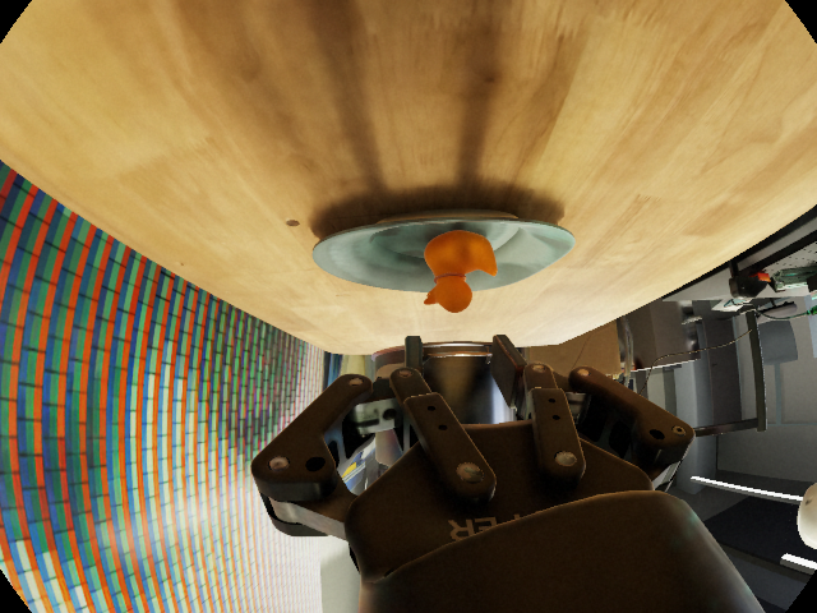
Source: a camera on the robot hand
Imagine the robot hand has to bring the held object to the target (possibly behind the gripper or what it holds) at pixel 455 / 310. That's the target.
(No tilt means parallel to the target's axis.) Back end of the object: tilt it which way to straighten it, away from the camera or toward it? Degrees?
Away from the camera, 3°
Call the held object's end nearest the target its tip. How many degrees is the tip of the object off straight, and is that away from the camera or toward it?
3°, away from the camera
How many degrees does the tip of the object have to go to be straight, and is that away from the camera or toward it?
3°, toward the camera
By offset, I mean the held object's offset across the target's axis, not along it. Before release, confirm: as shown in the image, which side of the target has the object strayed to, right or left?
Left
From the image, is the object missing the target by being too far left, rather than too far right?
Yes
